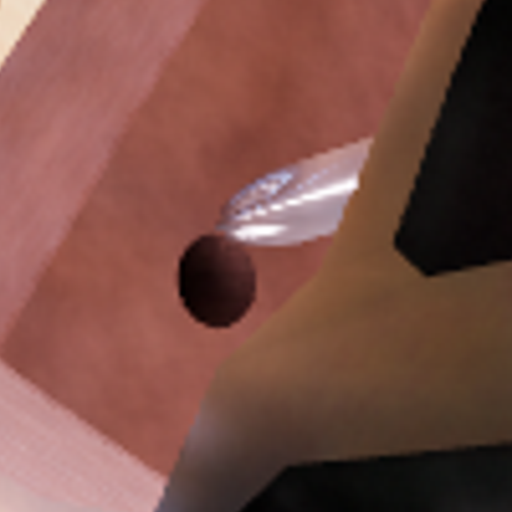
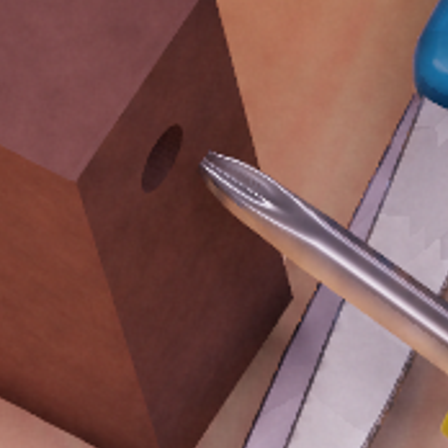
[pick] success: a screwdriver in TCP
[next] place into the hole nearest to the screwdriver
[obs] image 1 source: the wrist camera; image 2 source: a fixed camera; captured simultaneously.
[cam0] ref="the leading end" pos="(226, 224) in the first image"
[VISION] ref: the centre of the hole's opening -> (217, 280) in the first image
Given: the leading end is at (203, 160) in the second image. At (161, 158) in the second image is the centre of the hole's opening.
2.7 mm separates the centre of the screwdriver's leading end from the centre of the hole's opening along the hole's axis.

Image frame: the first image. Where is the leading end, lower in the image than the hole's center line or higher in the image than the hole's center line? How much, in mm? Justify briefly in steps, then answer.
Leading end at (226, 224), hole at (217, 280)
Gap along the axis ≈ 2.7 mm
Pushed straight in, it lands at (208, 225)
Its miss has a component of 55.4 px toward the top of the picture
Scale that way ≈ 12.02 px/mm
Offset = 55.4 / 12.02 = 4.6 mm
=> higher, 4.6 mm
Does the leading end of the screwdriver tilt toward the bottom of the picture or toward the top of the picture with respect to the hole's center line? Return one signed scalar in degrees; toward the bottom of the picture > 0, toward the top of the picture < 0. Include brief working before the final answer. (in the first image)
Leading end at (226, 224)
10 mm back along its center line: (316, 196)
If it were straight, that would be at (298, 218)
The difference has a component of 20.7 px toward the top of the picture
At about 12.82 px/mm, that's 20.7 / 12.82 = 1.6 mm
Its back end leans asin(1.6 / 10) = 9° that way, so its leading end points toward the bottom of the picture
=> 9
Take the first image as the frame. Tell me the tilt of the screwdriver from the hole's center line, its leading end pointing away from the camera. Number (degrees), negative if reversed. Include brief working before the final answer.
If it were straight, the screwdriver would be seen about 34° from end-on
It's seen about 48° from end-on
Its back end leans 48 - 34 = 14° further from the camera, so its leading end points nearer to the camera
=> -14
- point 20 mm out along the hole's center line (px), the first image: (366, 274)
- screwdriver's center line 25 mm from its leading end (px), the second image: (394, 301)
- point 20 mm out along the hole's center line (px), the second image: (324, 240)
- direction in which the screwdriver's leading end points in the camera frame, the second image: [-0.80, -0.59, 0.14]
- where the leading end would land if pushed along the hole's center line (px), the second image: (181, 149)
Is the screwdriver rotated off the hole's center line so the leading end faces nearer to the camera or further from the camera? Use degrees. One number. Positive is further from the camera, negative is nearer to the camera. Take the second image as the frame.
-13
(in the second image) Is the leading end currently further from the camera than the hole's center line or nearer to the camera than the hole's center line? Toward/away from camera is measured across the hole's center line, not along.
further
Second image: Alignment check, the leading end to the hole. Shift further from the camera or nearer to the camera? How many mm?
nearer, 4.3 mm
